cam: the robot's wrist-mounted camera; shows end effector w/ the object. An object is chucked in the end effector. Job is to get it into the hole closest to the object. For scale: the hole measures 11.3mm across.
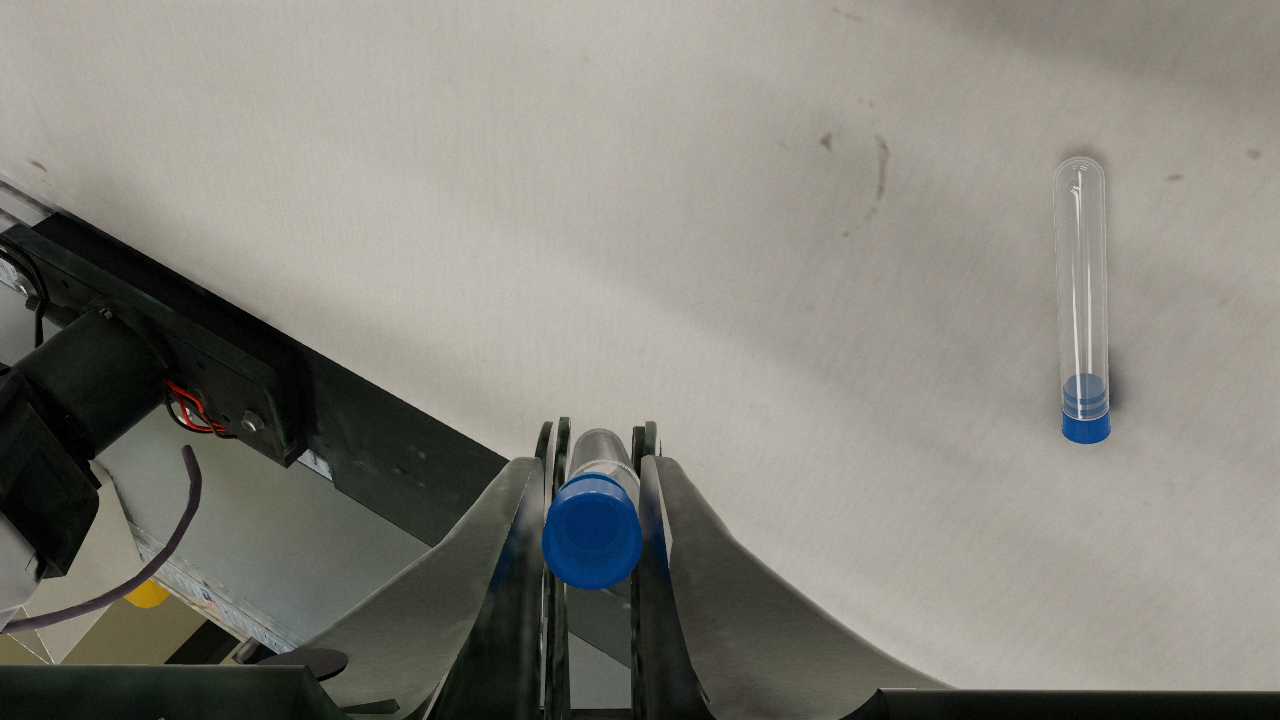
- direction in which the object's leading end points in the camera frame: [-0.05, -0.13, 0.99]
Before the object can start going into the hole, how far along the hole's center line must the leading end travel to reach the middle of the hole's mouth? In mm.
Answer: Can't tell exactly from nearly end-on: probably 0 to 10 mm. A look from the side would settle it.
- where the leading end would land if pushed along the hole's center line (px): x=591, y=501
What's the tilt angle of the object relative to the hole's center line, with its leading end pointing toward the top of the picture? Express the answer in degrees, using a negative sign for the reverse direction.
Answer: 8
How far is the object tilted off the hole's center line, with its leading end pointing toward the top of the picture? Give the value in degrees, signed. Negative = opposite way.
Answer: 8
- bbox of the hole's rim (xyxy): [565, 461, 641, 537]
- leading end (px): x=592, y=506
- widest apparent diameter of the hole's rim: 77 px
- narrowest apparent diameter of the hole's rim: 76 px
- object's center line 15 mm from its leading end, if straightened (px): x=592, y=523
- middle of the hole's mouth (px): x=604, y=499
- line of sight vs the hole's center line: 8°
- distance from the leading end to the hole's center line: 2 mm
